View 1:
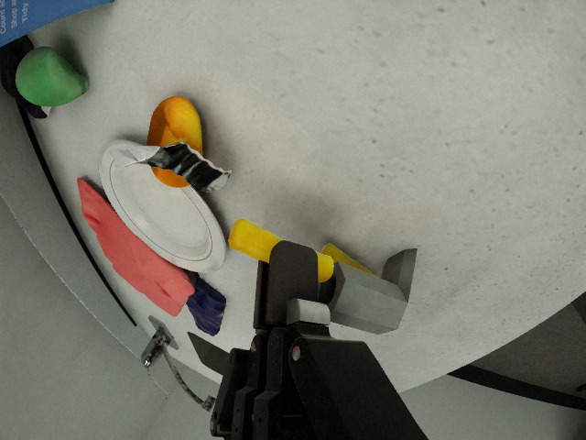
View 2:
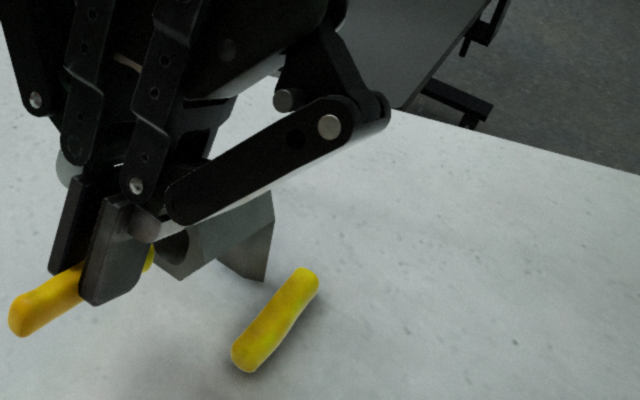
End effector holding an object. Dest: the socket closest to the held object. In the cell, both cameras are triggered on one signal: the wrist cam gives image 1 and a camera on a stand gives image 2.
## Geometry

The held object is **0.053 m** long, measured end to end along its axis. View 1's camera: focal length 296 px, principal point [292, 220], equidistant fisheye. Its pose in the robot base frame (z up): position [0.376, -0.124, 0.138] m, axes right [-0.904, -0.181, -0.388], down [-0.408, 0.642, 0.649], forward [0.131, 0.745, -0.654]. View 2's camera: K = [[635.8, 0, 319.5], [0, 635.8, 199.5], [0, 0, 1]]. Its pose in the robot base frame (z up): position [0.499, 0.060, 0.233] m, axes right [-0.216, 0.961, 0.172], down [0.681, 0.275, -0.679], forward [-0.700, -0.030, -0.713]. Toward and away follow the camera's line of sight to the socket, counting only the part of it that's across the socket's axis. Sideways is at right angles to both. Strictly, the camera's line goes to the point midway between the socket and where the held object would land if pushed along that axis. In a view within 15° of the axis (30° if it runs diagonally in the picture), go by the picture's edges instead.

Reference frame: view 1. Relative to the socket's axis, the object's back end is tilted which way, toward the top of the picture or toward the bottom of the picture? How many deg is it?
0.0 deg

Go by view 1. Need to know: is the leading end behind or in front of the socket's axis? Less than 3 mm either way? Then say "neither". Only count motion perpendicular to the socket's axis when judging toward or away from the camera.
neither

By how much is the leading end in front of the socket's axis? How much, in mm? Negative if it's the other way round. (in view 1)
2
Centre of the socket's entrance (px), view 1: [327, 289]
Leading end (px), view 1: [329, 270]
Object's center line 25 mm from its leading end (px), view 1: [286, 253]
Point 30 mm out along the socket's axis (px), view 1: [275, 270]
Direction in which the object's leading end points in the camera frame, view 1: [0.85, 0.39, 0.34]
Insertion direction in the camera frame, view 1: [0.86, 0.39, 0.32]
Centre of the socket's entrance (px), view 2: [170, 240]
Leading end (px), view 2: [145, 250]
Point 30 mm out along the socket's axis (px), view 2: [106, 276]
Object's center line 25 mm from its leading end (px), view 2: [90, 279]
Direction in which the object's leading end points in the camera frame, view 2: [0.48, -0.31, 0.82]
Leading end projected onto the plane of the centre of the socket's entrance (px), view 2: [153, 246]
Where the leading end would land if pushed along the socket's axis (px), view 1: [335, 273]
